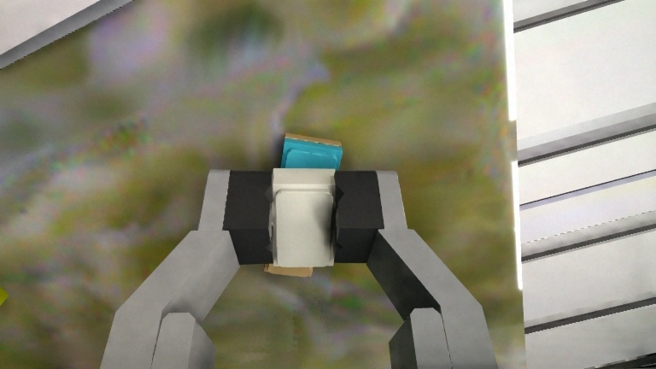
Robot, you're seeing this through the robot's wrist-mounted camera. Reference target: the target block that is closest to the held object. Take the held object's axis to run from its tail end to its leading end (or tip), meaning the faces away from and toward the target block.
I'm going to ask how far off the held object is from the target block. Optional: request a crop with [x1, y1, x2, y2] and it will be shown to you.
[220, 130, 400, 310]
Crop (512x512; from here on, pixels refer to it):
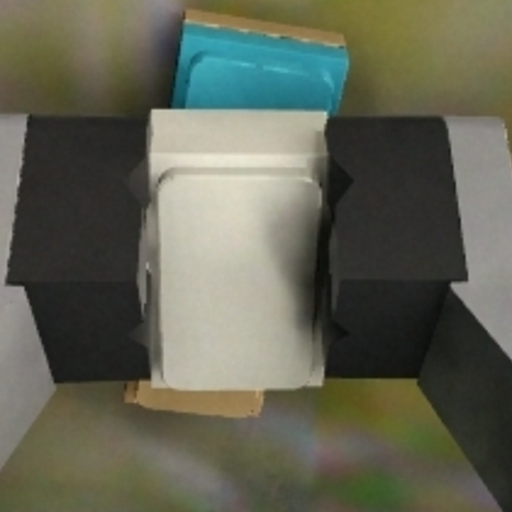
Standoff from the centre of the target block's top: 3.8 mm
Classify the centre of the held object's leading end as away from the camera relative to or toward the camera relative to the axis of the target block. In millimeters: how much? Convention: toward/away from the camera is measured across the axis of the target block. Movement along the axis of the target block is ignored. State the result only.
0.0 mm
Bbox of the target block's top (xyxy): [147, 54, 339, 331]
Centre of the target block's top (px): [238, 202]
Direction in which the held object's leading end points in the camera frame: [-0.06, -0.43, 0.90]
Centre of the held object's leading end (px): [237, 223]
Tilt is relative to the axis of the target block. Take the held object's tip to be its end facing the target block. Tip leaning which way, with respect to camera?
Away from the camera.
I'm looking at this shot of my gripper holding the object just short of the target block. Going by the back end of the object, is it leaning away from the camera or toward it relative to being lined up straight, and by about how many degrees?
Toward the camera, 3.2°
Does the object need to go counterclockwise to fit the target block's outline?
No
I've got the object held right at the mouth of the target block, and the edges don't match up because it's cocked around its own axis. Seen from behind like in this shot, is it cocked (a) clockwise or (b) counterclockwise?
b
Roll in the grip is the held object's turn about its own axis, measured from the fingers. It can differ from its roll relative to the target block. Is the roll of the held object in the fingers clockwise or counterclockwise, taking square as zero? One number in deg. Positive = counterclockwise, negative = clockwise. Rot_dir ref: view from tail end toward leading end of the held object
-0.3
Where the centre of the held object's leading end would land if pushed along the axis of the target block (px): [237, 203]
